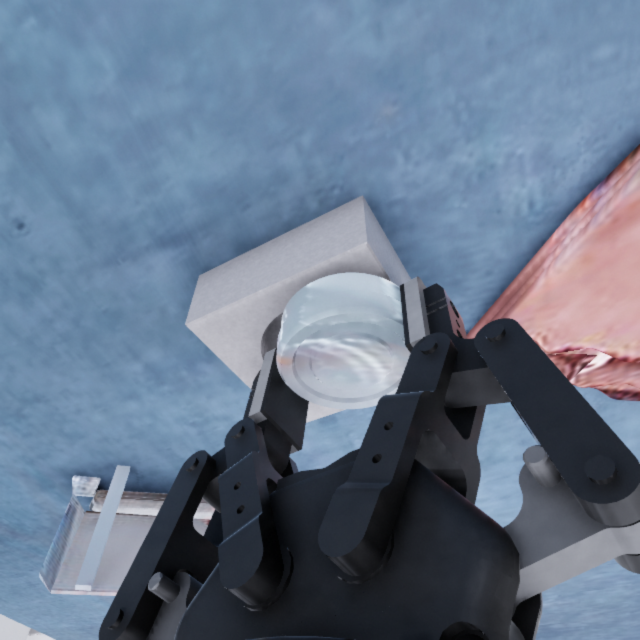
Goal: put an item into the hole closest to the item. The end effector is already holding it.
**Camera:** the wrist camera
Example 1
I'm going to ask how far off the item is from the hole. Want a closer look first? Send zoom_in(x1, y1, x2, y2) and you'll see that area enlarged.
zoom_in(210, 80, 580, 450)
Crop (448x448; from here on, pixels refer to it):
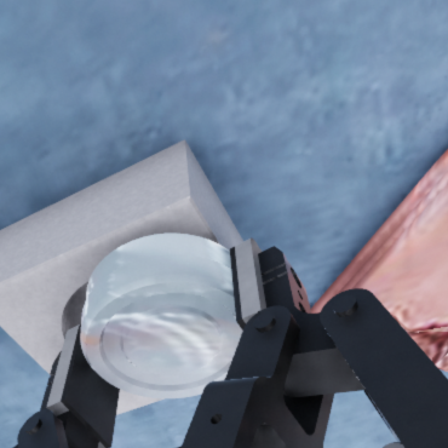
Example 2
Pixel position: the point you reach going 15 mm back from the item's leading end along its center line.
(170, 328)
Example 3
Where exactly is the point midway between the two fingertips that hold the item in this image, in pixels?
(172, 313)
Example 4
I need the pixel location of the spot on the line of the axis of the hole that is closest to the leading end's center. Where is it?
(141, 332)
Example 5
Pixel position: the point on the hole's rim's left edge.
(61, 329)
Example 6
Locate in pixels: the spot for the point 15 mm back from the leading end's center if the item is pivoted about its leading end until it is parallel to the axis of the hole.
(169, 327)
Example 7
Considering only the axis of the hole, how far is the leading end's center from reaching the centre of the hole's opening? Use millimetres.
2 mm
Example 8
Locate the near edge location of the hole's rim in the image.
(139, 267)
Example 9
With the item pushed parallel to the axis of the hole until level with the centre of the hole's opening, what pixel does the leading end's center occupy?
(167, 288)
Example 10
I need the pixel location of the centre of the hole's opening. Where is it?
(141, 328)
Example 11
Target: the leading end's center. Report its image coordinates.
(167, 293)
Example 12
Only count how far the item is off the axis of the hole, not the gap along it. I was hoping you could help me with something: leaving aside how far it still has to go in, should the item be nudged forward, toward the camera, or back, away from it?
back
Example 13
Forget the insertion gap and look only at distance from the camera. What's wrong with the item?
Too close to the camera.
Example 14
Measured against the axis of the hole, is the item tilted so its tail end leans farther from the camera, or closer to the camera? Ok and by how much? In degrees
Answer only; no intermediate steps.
1° farther
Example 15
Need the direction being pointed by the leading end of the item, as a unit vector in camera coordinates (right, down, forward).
[-0.02, -0.69, 0.73]
